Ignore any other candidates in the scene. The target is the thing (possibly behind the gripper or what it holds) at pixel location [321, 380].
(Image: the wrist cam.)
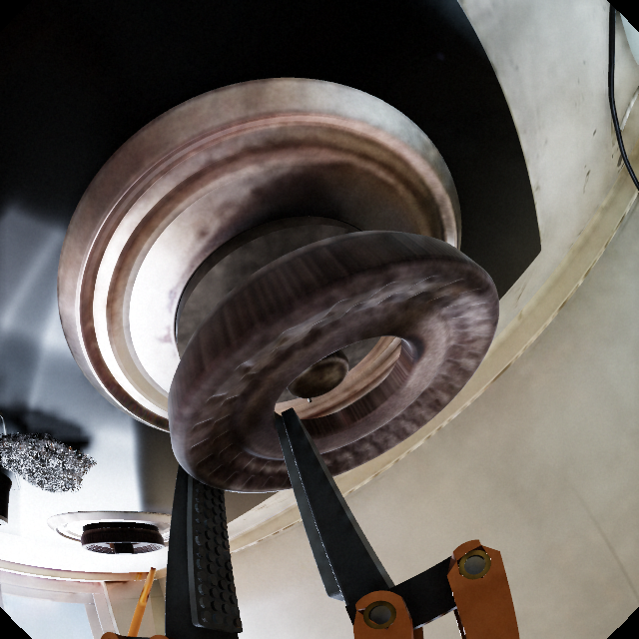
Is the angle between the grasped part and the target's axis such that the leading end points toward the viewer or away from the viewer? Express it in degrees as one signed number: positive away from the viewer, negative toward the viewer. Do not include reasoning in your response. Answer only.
1

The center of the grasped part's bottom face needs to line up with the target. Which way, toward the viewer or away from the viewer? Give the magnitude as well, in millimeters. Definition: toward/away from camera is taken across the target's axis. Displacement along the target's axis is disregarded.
away, 11 mm
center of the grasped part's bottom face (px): (338, 377)
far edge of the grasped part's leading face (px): (362, 425)
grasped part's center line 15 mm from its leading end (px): (357, 409)
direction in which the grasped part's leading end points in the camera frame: [-0.39, -0.63, 0.67]
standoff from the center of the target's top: 9 mm
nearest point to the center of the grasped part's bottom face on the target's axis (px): (330, 397)
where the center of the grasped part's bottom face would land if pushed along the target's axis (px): (329, 360)
